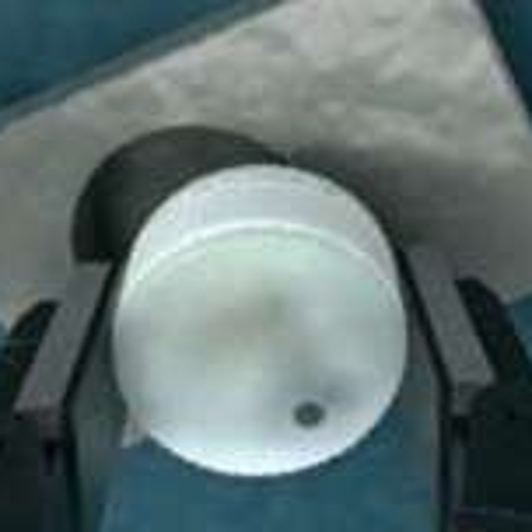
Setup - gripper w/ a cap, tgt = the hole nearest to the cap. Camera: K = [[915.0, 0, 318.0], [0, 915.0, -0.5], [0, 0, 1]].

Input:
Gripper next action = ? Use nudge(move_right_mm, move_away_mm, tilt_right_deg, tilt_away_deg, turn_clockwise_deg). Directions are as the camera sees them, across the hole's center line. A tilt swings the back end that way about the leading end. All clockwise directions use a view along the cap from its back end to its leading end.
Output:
nudge(-10.8, 0.1, -6, 0, 0)
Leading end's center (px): [261, 283]
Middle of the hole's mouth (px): [200, 246]
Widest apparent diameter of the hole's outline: 261 px
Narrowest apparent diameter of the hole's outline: 231 px
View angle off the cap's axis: 33°
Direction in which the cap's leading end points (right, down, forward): [-0.05, -0.28, 0.96]
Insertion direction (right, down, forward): [0.05, -0.26, 0.96]
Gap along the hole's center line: 5.8 mm
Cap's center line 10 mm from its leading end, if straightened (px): [254, 322]
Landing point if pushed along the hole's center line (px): [265, 263]
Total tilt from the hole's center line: 6°
